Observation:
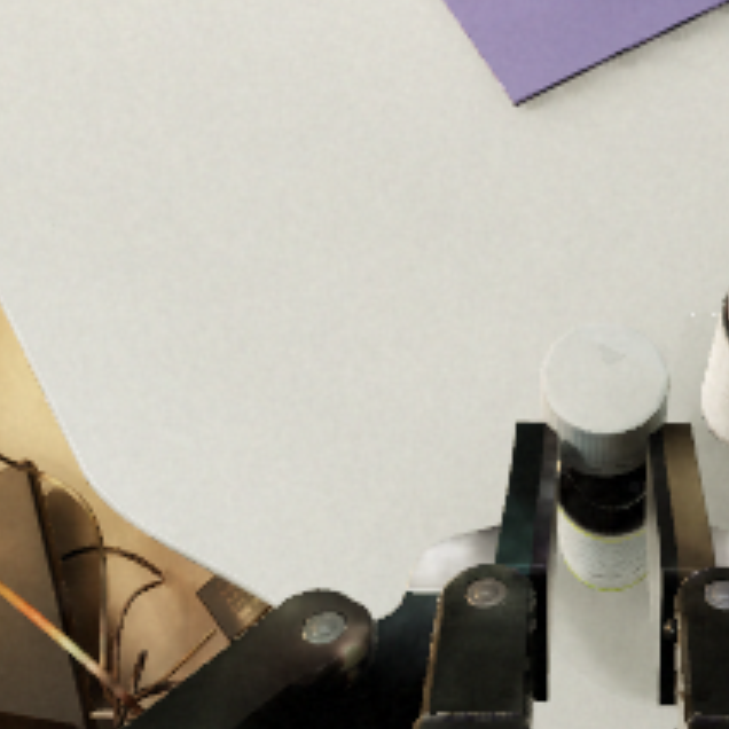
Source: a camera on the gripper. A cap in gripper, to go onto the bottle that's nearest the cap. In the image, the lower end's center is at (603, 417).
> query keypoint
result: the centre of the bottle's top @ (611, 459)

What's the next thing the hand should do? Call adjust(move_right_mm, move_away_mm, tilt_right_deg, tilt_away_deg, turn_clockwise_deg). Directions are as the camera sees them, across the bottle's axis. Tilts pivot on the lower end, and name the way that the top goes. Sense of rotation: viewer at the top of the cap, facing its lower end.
adjust(1.7, -0.8, -1, -11, 0)
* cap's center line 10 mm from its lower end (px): (604, 386)
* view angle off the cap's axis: 29°
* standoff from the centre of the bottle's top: 22.1 mm
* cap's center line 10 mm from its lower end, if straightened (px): (603, 397)
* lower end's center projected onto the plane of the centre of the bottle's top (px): (602, 454)
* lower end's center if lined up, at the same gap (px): (612, 422)
